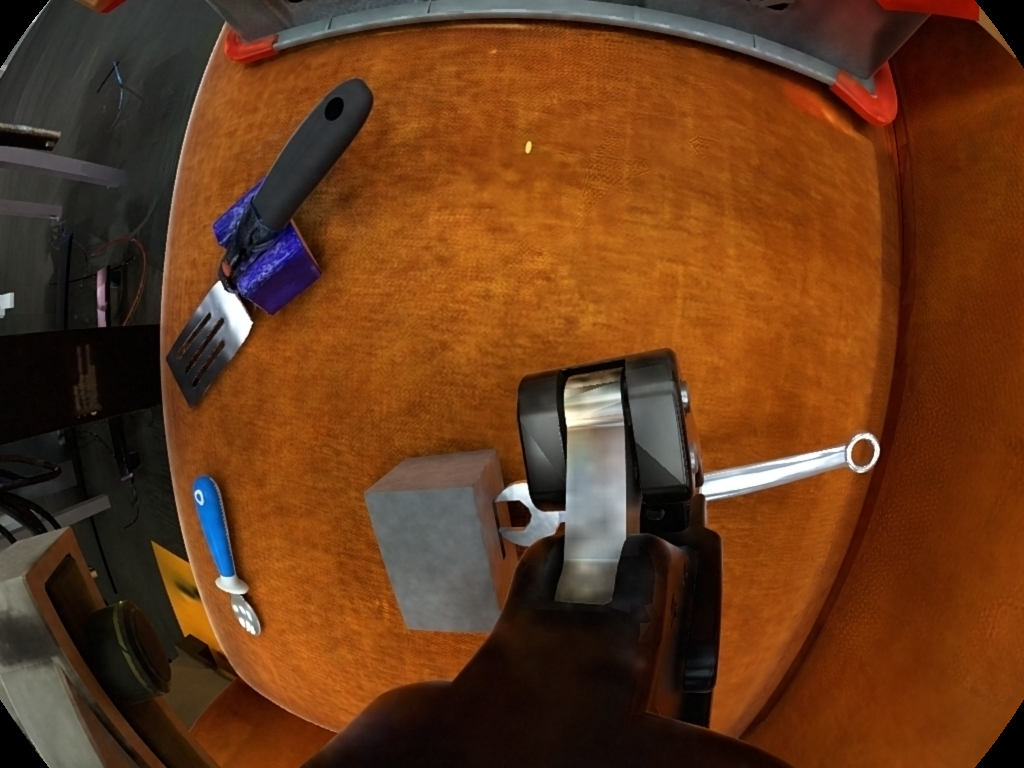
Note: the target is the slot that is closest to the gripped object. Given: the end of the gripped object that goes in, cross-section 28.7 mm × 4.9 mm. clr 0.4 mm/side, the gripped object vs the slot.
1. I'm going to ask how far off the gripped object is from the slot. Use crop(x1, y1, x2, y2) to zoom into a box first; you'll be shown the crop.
crop(430, 430, 580, 580)
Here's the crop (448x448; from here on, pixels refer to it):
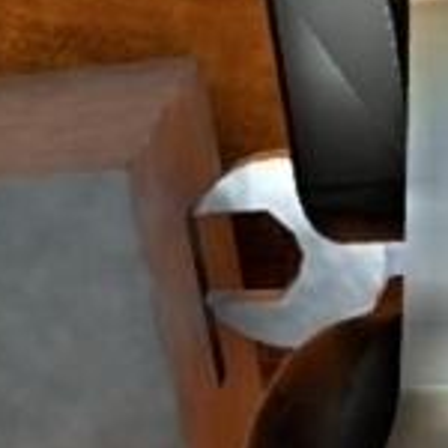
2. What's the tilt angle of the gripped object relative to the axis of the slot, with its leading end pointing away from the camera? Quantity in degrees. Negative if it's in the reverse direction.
5
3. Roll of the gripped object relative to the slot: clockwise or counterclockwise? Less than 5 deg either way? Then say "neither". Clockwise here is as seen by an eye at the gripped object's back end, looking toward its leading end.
Clockwise
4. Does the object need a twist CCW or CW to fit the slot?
It needs a 9° twist CCW.
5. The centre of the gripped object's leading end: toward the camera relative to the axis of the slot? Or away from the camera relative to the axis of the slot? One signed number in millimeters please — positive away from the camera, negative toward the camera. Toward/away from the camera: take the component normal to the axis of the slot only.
-4.5
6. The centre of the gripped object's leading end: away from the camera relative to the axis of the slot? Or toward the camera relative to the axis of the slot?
Toward
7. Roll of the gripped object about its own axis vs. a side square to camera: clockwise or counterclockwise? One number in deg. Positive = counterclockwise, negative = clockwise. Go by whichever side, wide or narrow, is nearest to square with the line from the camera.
17
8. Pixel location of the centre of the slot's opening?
(206, 299)
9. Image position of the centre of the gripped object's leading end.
(200, 258)
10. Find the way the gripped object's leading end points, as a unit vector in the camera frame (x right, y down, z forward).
[-0.95, 0.18, 0.26]
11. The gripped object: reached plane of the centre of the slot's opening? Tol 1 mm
Yes
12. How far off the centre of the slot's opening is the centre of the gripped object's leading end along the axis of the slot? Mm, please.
0.7 mm
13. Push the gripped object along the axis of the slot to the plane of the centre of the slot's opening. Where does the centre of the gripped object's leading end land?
(196, 258)
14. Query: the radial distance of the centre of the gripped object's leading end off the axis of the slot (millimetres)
7.6 mm
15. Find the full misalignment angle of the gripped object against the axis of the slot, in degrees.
5 deg
